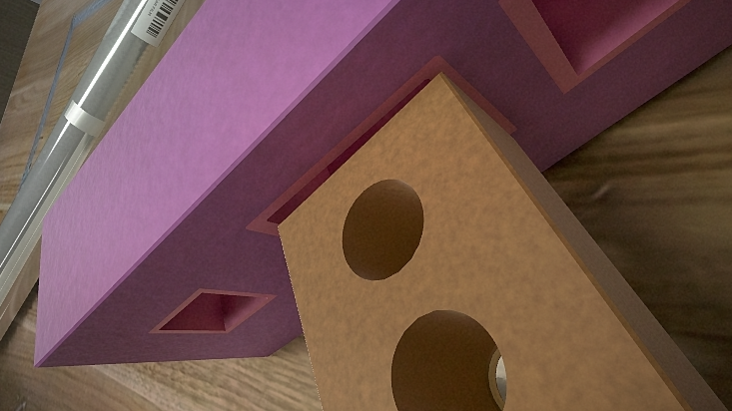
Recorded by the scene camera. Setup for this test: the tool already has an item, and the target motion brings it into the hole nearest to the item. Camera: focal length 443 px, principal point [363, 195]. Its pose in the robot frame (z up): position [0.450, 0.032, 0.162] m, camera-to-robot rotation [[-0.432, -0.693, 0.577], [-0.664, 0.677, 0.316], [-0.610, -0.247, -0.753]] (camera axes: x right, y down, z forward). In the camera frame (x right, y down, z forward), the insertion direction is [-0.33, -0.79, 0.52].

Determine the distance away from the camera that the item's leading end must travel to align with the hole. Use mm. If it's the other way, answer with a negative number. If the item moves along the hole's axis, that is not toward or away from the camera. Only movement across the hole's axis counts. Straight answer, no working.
3.1
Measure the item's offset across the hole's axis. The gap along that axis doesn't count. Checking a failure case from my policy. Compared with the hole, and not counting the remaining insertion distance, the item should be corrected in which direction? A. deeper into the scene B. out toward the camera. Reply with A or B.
A
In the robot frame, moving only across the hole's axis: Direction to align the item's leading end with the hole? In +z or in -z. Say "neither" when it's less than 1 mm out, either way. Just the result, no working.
-z
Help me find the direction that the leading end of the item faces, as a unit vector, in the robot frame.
[0.99, -0.10, -0.09]
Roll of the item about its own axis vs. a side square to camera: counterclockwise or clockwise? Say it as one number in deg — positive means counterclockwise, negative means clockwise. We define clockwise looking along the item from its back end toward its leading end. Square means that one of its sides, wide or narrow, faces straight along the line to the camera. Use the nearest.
23.2
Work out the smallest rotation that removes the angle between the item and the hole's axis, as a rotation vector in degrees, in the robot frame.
[-1, -5, -3]
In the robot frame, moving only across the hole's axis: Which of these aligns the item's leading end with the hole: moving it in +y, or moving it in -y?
+y
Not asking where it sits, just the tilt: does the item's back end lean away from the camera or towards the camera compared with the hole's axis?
Towards
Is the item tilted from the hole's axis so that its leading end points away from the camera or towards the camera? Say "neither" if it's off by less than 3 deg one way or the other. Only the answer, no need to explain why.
Away
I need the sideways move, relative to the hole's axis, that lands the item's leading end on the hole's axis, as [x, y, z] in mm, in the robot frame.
[0.5, 3.5, -1.8]
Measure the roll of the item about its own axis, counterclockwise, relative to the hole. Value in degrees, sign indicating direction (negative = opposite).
0.0
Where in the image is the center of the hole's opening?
[383, 177]
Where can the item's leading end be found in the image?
[396, 181]
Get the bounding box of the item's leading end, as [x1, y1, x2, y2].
[275, 69, 514, 255]
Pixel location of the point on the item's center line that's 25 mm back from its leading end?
[439, 266]
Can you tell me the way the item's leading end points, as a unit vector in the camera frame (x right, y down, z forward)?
[-0.31, -0.73, 0.61]
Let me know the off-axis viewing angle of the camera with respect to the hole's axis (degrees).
57.4
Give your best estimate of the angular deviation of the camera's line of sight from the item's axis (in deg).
52.7
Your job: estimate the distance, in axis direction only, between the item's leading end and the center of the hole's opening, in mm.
4.6
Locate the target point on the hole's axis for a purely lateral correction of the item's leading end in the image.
[390, 191]
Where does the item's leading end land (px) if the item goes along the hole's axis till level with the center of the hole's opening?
[390, 167]
